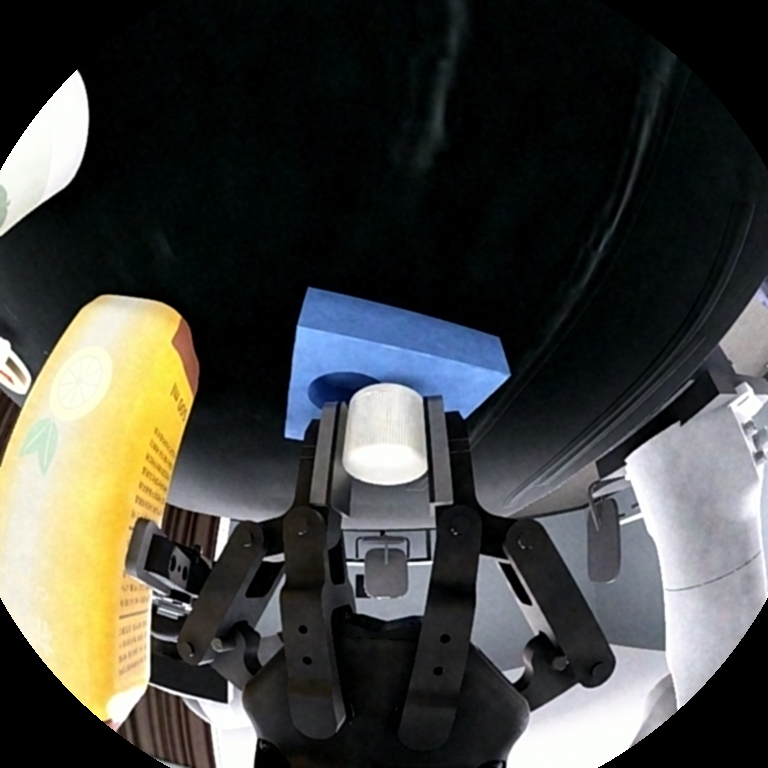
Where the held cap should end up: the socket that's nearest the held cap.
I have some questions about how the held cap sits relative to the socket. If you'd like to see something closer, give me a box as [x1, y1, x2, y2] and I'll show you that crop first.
[230, 260, 530, 560]
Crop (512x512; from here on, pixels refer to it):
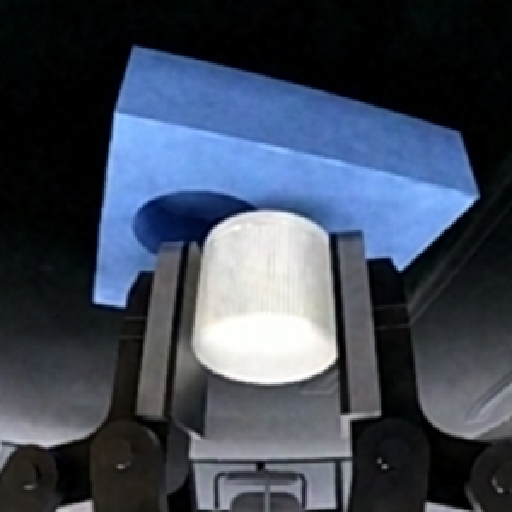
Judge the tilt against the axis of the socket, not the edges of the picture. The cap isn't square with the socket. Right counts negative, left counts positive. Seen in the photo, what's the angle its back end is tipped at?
3°
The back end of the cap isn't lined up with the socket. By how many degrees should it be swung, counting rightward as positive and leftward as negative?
+3°
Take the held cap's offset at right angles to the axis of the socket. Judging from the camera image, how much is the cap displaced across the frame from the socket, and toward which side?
15.3 mm toward the right
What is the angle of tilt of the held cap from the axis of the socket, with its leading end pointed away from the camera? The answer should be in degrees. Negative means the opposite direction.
+7
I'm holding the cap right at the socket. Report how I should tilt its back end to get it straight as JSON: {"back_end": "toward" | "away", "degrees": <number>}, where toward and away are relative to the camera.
{"back_end": "away", "degrees": 7}
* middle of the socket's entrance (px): [201, 233]
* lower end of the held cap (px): [268, 254]
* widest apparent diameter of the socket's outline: 140 px
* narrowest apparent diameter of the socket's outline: 76 px
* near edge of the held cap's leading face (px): [274, 210]
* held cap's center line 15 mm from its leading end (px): [266, 311]
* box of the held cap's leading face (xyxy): [204, 210, 333, 290]
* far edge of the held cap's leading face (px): [264, 290]
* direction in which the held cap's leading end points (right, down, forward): [0.03, -0.73, 0.68]
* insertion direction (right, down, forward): [0.00, -0.82, 0.58]
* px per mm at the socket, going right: 4.3
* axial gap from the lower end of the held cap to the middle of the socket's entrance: 5.5 mm
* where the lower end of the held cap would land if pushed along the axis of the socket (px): [268, 233]
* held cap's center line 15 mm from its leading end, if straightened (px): [269, 316]
